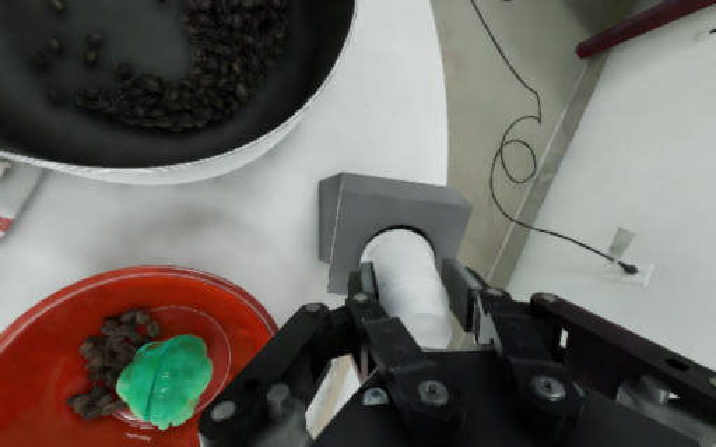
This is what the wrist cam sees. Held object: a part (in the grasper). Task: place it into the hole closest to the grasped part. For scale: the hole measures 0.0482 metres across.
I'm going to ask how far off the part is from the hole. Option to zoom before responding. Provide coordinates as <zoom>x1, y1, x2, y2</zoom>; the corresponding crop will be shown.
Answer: <zoom>300, 170, 520, 390</zoom>
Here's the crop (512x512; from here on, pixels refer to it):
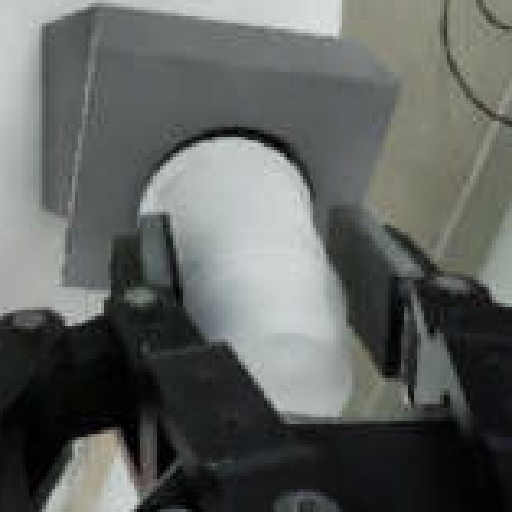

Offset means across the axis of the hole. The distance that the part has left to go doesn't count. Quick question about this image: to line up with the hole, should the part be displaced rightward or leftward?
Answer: It should be displaced rightward.

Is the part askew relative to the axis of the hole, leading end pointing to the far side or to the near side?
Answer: Far side

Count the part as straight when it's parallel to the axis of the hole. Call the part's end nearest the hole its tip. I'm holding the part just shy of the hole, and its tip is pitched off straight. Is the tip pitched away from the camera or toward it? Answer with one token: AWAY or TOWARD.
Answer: AWAY

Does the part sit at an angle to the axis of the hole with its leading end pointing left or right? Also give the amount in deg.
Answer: 1.3° left

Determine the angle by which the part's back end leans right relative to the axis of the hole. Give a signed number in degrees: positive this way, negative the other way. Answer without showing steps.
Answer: 1.3
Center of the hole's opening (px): [229, 205]
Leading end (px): [224, 216]
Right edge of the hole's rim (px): [313, 182]
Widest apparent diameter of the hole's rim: 174 px
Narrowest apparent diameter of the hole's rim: 147 px
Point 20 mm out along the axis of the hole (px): [241, 246]
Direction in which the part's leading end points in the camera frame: [-0.04, -0.36, 0.93]
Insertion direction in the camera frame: [-0.04, -0.42, 0.91]
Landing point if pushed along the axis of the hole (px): [223, 211]
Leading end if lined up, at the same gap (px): [230, 210]
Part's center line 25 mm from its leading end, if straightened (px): [239, 270]
